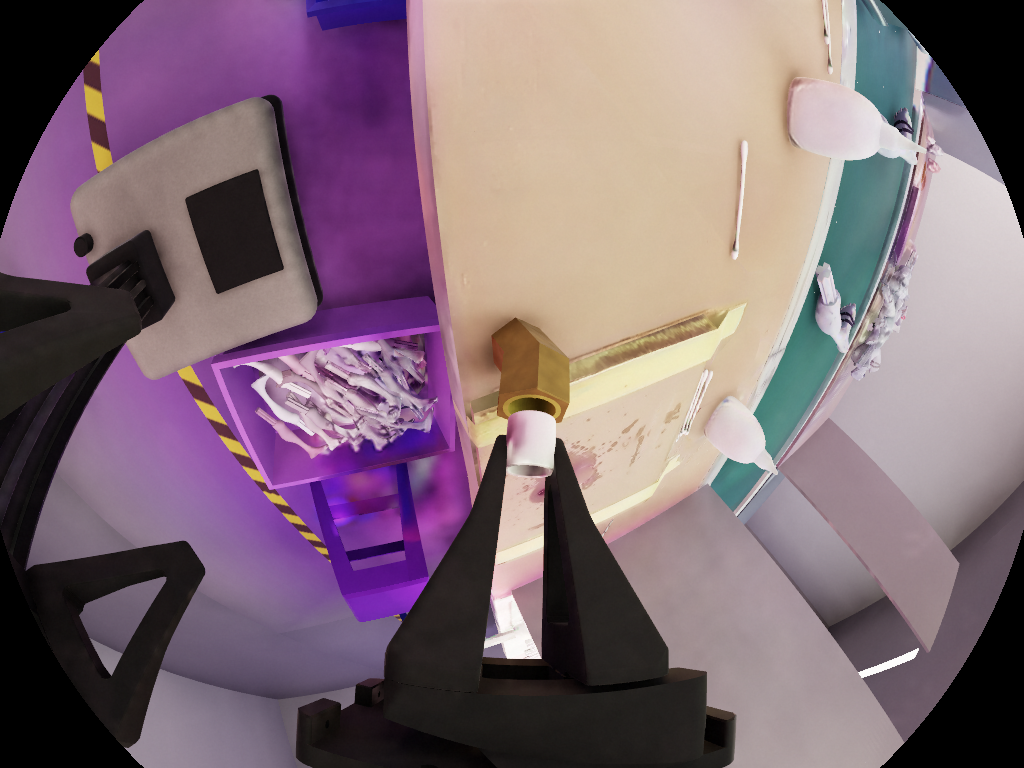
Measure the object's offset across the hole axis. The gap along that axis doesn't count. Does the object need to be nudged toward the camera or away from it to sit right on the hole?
Away from it
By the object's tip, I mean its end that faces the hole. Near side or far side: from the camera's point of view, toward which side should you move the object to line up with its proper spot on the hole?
Far side
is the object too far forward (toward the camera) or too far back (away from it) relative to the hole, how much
too far forward, 8.6 mm
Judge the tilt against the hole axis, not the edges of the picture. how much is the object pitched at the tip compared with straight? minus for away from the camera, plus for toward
+4°
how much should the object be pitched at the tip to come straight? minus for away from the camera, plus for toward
-4°
